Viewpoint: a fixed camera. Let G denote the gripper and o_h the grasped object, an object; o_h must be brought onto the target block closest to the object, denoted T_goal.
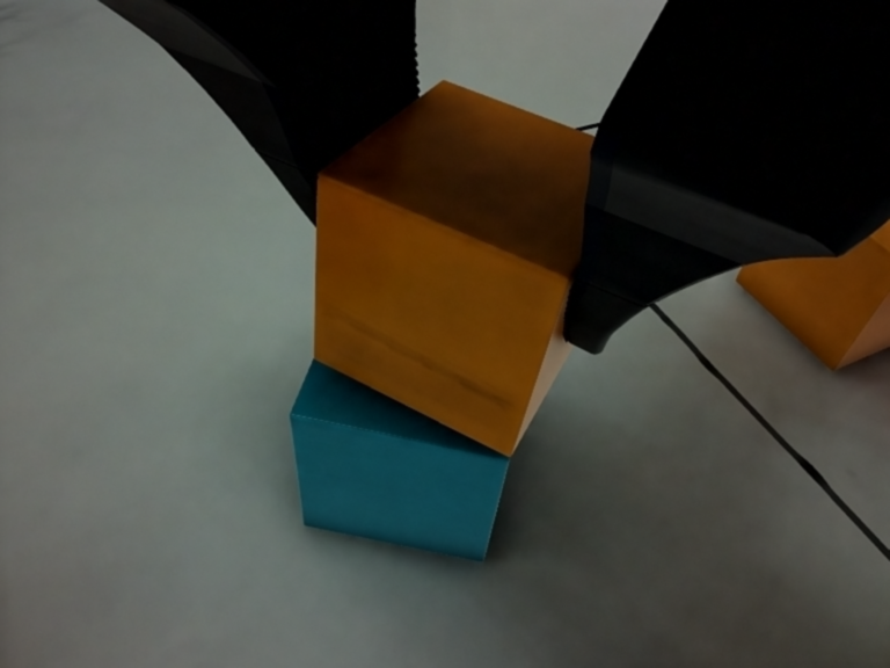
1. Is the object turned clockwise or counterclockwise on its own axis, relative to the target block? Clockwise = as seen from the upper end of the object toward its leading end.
clockwise

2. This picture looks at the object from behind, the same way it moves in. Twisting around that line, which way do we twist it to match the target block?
Counterclockwise.

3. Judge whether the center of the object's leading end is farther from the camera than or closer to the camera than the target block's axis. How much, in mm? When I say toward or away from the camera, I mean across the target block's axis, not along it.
2 mm farther

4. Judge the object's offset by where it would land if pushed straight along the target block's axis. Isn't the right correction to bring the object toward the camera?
Yes

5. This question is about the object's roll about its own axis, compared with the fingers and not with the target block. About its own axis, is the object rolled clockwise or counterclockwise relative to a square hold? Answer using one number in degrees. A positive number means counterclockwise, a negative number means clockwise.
-1

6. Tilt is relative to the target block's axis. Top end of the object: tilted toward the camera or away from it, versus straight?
Away

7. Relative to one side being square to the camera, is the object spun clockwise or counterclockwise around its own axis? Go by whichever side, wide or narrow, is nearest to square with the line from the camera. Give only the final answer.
clockwise

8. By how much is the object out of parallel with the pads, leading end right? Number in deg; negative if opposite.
0

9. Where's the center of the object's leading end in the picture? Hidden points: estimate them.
[457, 341]

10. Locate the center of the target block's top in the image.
[421, 355]

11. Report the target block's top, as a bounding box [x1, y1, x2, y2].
[286, 269, 535, 462]

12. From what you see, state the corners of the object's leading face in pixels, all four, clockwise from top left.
[416, 250], [586, 325], [509, 459], [311, 359]

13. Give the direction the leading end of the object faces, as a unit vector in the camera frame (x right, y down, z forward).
[-0.14, 0.71, 0.69]

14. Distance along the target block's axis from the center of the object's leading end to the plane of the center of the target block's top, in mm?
3 mm

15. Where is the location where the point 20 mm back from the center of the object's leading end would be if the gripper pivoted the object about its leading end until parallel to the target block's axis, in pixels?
[467, 264]

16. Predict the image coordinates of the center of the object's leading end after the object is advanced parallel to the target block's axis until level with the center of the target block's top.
[456, 352]
